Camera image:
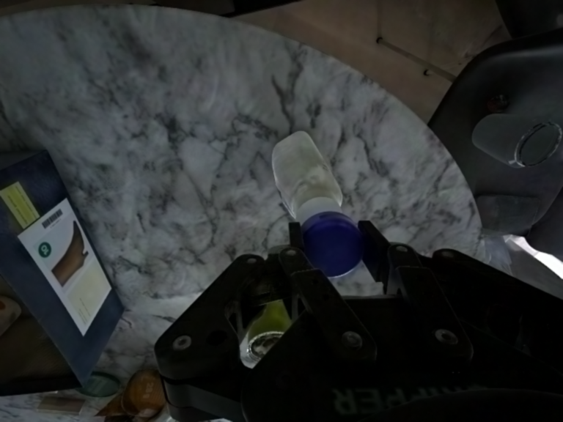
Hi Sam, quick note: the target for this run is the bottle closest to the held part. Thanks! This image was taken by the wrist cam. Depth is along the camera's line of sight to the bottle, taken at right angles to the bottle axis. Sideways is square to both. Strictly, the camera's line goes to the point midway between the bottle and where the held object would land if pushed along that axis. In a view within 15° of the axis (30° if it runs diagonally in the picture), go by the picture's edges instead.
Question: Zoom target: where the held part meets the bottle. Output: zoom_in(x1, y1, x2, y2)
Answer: zoom_in(270, 150, 410, 290)
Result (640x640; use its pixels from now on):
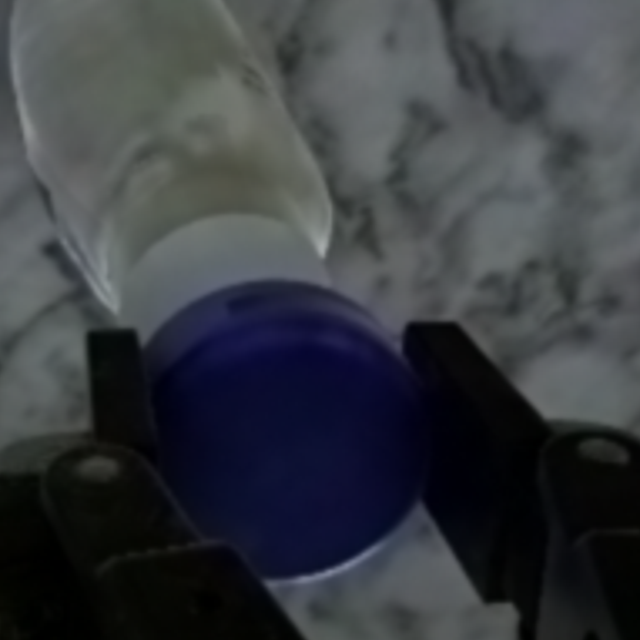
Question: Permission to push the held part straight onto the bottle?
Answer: No. Swing the held part's back end 9.9° further from the camera, pivoting on its leading end. Shift the held part 5.6 mm further from the camera. Then push it straight on.
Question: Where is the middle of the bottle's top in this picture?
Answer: (225, 307)
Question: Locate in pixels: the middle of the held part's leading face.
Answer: (263, 404)
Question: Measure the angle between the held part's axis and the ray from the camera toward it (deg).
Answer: 29.2
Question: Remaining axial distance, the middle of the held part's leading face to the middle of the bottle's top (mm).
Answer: 34.6 mm
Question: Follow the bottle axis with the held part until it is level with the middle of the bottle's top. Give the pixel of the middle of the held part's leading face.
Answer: (217, 281)
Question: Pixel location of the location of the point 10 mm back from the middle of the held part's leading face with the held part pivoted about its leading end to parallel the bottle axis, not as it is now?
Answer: (279, 448)
